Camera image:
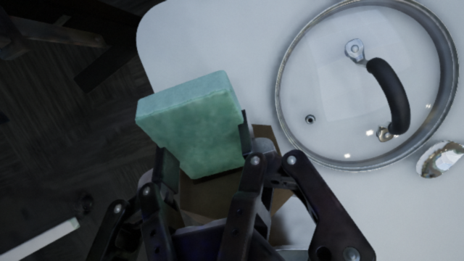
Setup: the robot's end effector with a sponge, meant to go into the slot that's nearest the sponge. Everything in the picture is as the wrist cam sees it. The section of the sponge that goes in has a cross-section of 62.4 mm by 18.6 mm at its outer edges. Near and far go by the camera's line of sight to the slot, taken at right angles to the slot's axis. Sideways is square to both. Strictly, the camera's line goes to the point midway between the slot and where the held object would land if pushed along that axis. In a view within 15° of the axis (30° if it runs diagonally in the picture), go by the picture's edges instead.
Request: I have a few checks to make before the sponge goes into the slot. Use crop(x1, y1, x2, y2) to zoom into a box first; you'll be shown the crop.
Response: crop(150, 40, 290, 180)
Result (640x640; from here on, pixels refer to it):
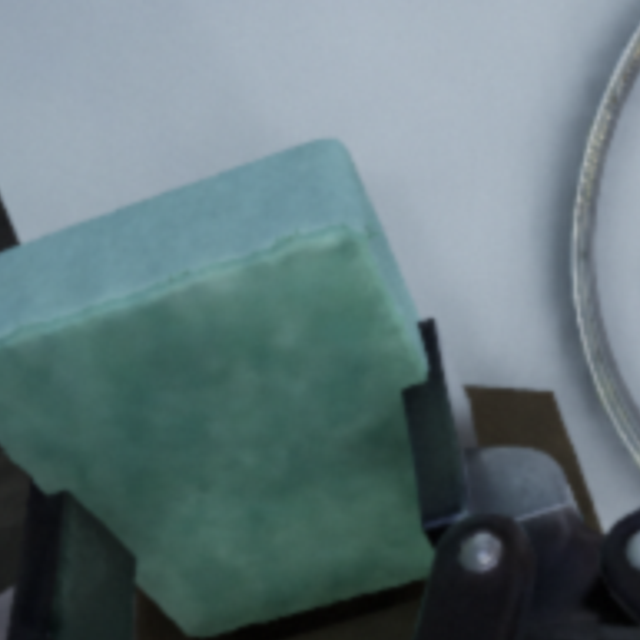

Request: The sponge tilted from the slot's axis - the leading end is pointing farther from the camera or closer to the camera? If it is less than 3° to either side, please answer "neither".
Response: neither

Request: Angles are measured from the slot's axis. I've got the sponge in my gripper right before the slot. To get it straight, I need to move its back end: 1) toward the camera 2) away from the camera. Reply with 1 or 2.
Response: 2

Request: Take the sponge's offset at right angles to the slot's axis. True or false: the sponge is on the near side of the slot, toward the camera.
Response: False

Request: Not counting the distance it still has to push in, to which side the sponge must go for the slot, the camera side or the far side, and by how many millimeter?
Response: To the camera side, 2 mm.

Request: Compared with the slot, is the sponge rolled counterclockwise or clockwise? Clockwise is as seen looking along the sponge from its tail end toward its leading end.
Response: Clockwise

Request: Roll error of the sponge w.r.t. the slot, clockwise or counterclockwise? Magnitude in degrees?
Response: Clockwise, 2°

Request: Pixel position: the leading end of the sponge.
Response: (345, 564)

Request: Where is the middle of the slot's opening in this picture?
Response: (353, 571)

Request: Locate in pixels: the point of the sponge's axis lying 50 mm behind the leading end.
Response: (232, 399)

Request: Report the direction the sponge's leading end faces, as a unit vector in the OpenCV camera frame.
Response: [0.32, 0.59, 0.74]

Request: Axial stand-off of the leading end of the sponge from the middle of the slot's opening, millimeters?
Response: 1 mm

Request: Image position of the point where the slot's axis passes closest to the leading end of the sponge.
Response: (352, 568)
